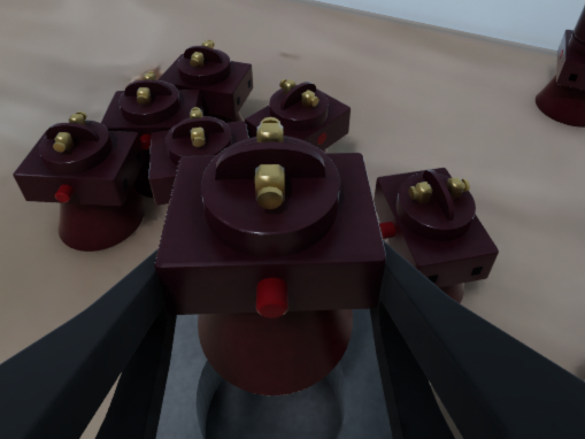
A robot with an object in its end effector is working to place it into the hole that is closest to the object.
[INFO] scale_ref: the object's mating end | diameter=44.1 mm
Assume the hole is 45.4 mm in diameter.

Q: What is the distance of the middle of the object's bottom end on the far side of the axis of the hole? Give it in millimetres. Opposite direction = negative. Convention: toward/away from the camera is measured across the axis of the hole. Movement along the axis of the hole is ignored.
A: 9.6
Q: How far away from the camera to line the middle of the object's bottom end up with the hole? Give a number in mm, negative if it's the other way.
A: -9.6
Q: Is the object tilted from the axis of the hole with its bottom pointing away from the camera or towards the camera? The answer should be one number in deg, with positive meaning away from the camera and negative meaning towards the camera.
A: -1
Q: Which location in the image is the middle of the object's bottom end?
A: (275, 313)
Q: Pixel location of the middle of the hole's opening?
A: (271, 389)
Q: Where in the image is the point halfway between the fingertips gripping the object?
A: (273, 261)
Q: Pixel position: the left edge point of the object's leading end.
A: (198, 320)
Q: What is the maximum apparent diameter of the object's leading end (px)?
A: 155
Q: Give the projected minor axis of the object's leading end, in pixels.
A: 146
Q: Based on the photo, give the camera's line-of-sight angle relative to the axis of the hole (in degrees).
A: 22
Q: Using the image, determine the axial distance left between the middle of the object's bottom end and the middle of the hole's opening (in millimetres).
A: 25.8
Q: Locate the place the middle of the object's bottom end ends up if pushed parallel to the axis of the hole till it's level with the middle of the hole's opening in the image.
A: (277, 356)
